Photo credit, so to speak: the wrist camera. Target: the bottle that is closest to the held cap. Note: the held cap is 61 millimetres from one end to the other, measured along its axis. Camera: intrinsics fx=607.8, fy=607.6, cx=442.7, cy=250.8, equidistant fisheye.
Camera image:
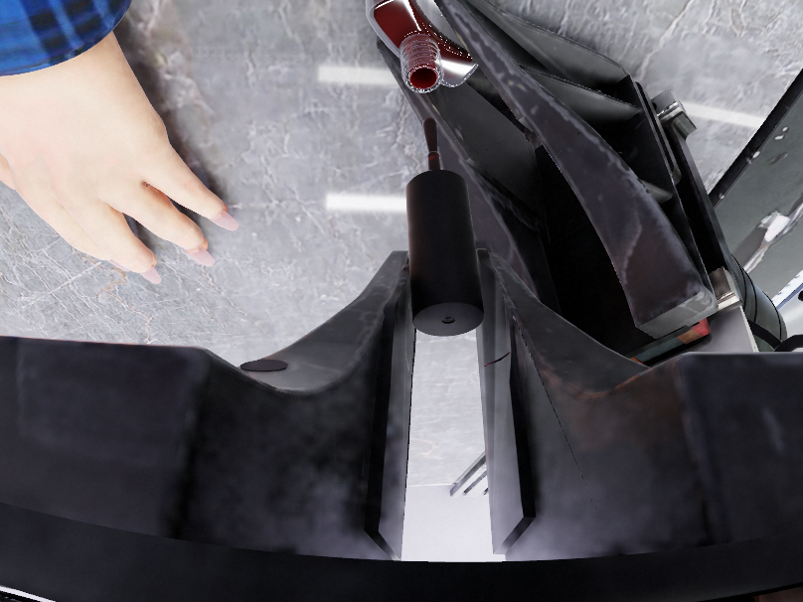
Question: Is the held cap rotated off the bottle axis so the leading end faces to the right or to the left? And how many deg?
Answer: 0.7 degrees right

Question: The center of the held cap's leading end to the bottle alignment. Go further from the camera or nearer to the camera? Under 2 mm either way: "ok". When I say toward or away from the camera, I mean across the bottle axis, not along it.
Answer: Nearer

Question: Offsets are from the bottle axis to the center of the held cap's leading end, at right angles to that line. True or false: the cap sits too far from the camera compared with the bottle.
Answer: True

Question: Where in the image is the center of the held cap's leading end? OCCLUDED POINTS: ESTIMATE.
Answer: (429, 121)

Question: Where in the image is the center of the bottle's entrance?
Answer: (423, 78)

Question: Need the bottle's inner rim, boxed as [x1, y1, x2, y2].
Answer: [410, 68, 436, 88]

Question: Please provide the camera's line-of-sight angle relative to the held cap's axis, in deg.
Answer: 42.3

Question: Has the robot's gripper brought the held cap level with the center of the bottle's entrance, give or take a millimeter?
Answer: No

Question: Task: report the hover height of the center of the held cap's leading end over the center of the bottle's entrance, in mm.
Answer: 14

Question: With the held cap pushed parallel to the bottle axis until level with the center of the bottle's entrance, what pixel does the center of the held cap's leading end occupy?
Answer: (426, 87)

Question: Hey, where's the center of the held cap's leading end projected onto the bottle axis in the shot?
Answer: (427, 112)

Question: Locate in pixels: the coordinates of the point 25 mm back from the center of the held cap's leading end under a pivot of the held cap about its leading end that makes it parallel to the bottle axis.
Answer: (437, 191)

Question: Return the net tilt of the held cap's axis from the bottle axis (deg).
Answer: 1.0
